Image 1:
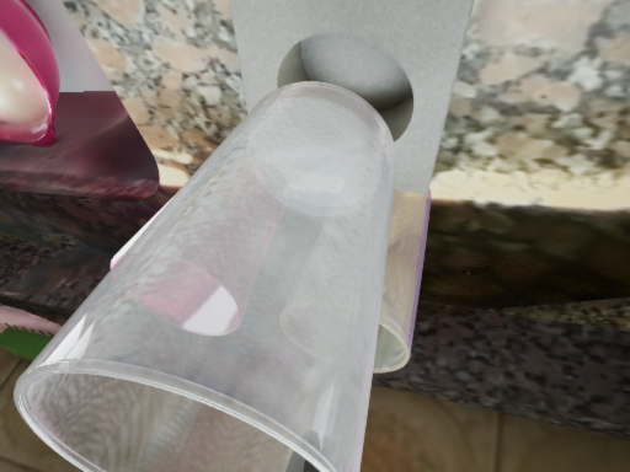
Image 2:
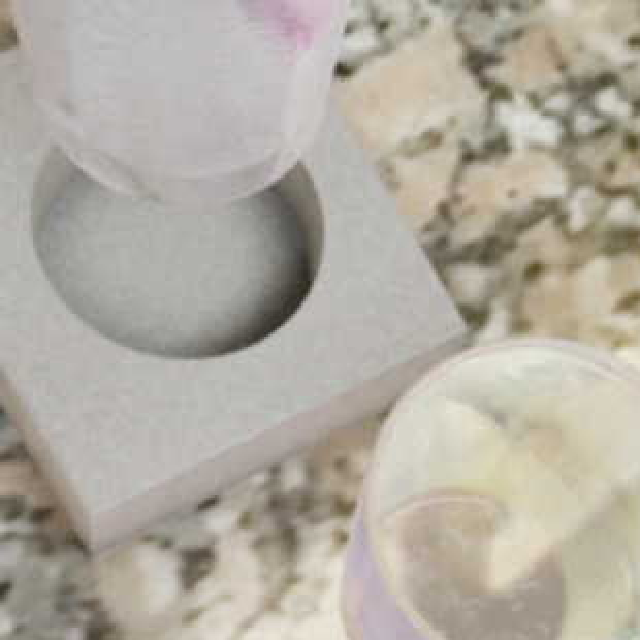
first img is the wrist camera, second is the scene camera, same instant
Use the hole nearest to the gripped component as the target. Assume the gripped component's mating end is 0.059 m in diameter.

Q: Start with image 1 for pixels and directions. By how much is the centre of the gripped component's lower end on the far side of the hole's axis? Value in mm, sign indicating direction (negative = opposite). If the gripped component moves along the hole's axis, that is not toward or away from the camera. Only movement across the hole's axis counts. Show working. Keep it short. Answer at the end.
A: Image 1: leading end at (320, 152), hole at (343, 99)
Image 2: leading end at (179, 87), hole at (180, 223)
Let g be the gap along the axis, d the offset away from image 1's camera, and s the offset to the right in image 1
s ≈ 0.3 mm
In image 1 it looks 19.9 mm out along the axis: 0.62 g + 0.78 d = 19.9
In image 2 it looks 26.1 mm out along the axis: 0.34 g - 0.91 d + 0.25 s = 26.1
Solving: g = 46.3 mm, d = -11.3 mm
Final answer: -11.3
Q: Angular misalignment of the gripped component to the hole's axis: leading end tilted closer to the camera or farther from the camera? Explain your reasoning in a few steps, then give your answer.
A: If it were straight, the gripped component would be seen about 45° from end-on
It's seen about 35° from end-on
Its rear end leans 45 - 35 = 10° closer to the camera, so its leading end points farther from the camera
Final answer: Farther
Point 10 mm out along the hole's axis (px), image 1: (336, 113)
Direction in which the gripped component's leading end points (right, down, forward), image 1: [0.24, -0.66, 0.71]
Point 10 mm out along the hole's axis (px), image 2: (182, 207)
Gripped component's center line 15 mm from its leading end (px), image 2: (180, 42)
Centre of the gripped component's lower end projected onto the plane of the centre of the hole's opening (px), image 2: (172, 173)
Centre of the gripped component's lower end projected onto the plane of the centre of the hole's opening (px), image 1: (353, 79)
